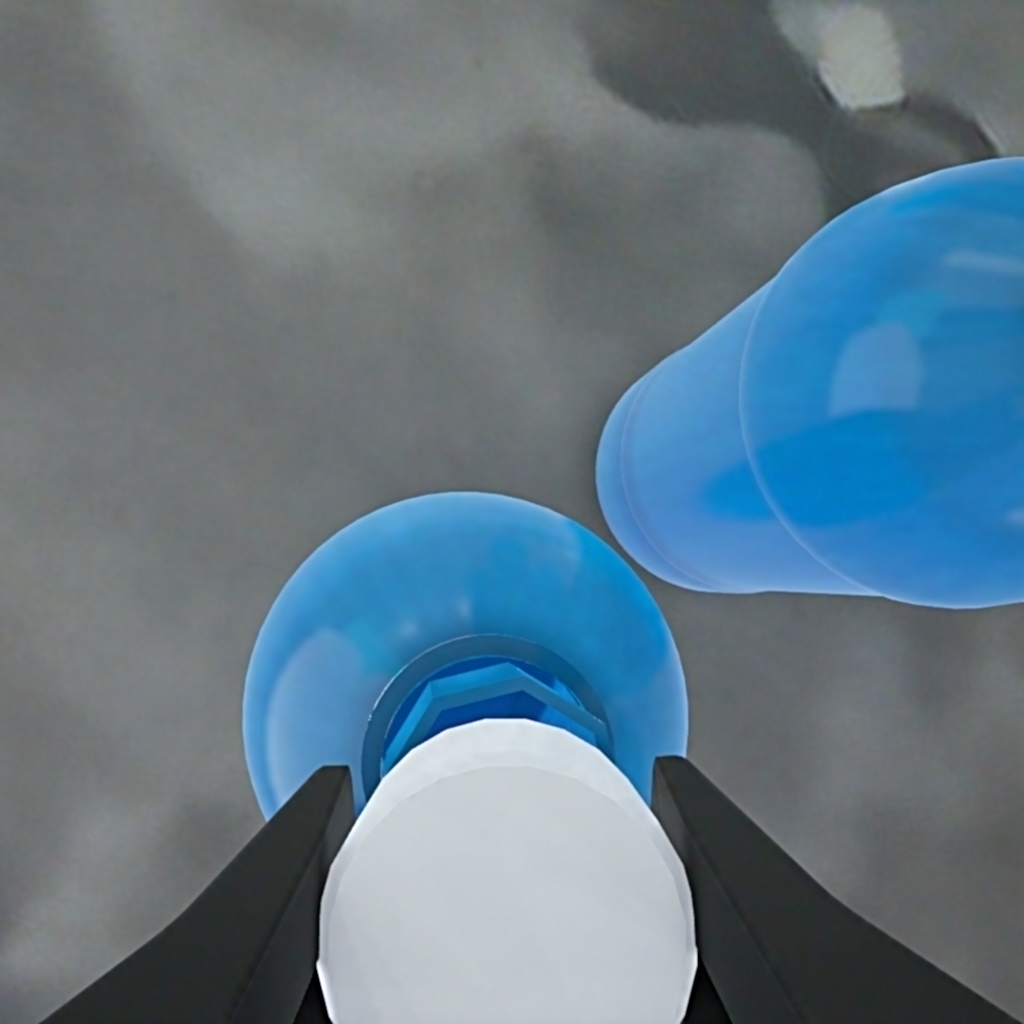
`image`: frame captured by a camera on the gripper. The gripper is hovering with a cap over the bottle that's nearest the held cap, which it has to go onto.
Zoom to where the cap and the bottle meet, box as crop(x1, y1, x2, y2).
crop(220, 424, 820, 1024)
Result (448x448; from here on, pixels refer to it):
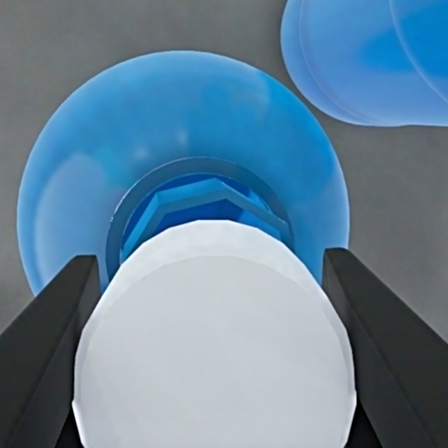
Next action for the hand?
Swing the cap's rear end 4° to the right, pivoting on its leading end. Move the cap 6.8 mm toward the top of the picture. Then push it straight on.
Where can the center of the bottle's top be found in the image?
[213, 279]
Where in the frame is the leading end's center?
[212, 336]
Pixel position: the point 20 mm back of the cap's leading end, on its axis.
[214, 379]
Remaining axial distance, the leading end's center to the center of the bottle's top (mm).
Can't tell exactly from nearly end-on: roughly 0 to 6 mm. A side view would help.
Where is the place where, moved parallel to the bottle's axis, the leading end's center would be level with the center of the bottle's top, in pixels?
[211, 330]
